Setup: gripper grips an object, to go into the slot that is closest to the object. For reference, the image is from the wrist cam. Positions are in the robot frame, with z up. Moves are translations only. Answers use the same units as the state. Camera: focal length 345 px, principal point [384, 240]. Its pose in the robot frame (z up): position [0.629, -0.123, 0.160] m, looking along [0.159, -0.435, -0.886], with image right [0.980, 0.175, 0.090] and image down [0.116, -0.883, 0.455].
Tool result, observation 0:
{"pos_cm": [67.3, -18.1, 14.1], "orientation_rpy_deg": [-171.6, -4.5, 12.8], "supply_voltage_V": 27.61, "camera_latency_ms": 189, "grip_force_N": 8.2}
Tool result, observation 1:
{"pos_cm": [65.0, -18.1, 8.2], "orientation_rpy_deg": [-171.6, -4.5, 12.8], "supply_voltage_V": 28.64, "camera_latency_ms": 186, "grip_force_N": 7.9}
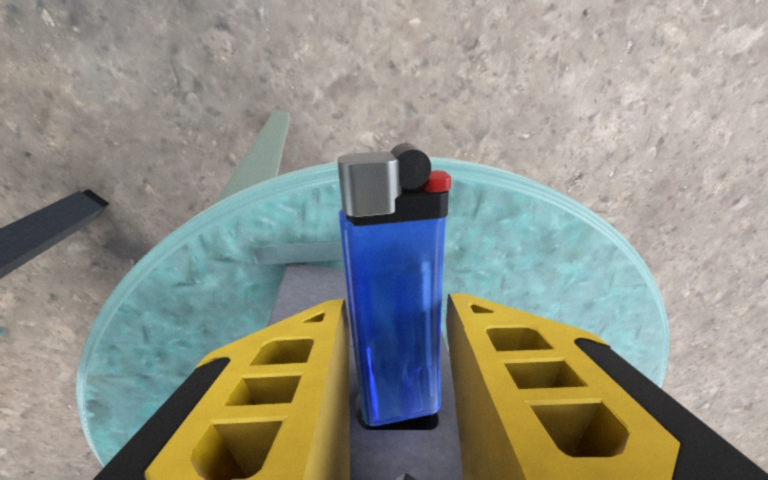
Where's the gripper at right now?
[65.0, -18.1, 8.2]
